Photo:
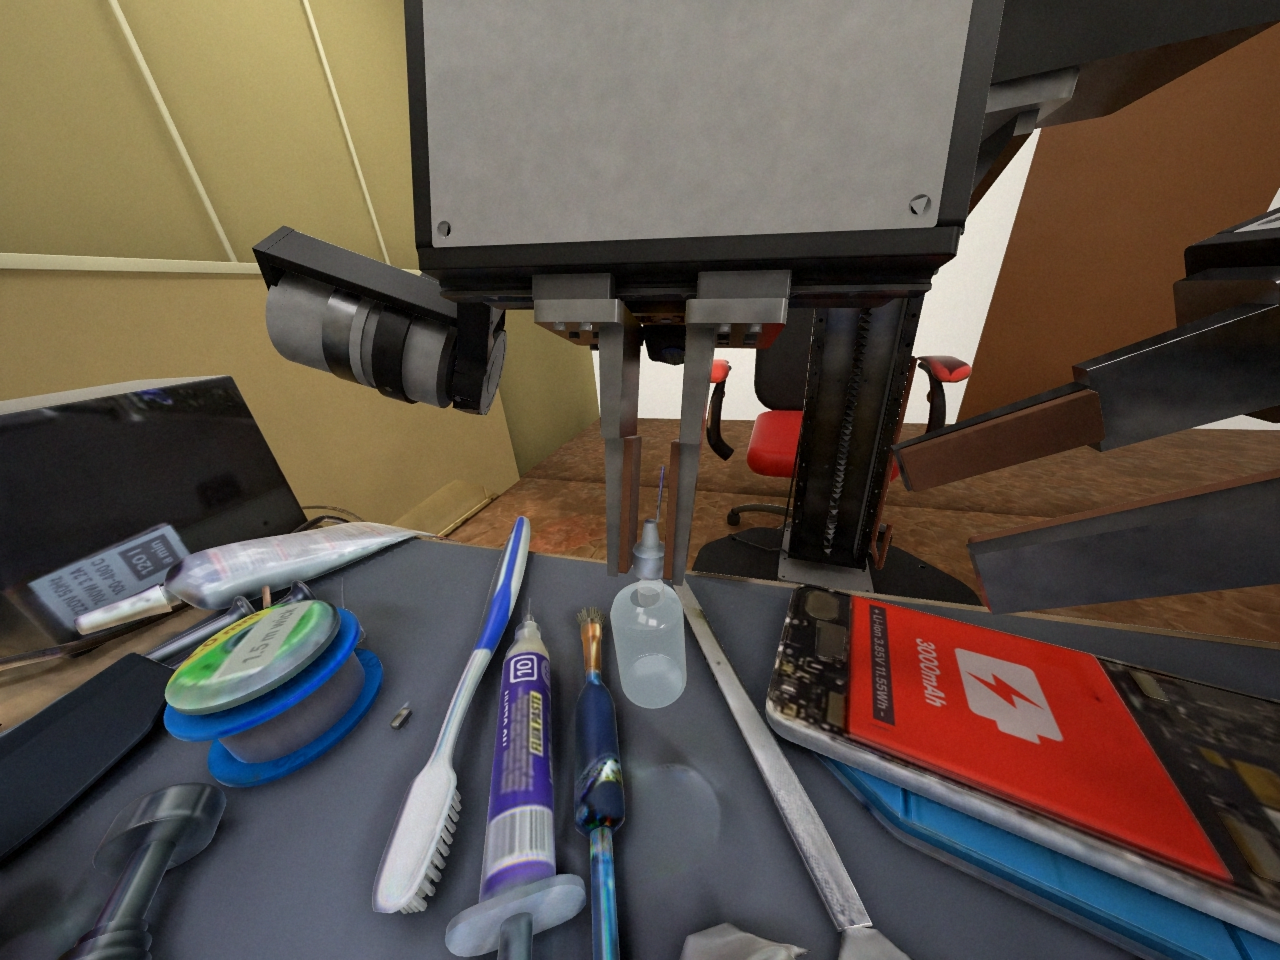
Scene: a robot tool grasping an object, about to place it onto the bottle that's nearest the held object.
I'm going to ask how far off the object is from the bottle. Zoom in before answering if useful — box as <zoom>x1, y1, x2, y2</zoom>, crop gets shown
<zoom>560, 470, 720, 630</zoom>
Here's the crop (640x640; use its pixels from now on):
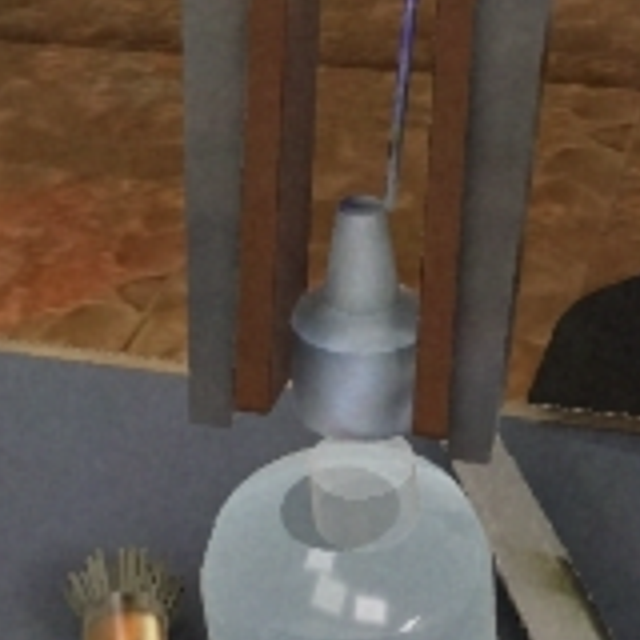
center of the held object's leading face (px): (361,400)
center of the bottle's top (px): (361,460)
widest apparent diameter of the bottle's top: 108 px
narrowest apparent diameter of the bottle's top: 73 px
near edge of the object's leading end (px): (365,442)
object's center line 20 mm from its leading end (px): (361,203)
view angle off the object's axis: 56.2°
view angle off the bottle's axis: 49.0°
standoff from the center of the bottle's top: 3 mm
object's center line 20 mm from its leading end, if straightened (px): (347,214)
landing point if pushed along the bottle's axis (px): (364,429)
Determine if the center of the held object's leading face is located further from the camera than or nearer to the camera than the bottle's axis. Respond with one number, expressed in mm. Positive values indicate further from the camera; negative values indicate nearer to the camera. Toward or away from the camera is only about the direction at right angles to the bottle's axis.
4
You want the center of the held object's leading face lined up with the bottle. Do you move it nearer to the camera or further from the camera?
nearer
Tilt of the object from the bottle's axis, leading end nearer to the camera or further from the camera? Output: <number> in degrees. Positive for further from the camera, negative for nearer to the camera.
-5.1
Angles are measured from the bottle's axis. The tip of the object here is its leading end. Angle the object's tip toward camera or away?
away
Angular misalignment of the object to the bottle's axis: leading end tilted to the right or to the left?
left
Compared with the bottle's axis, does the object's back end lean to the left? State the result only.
no
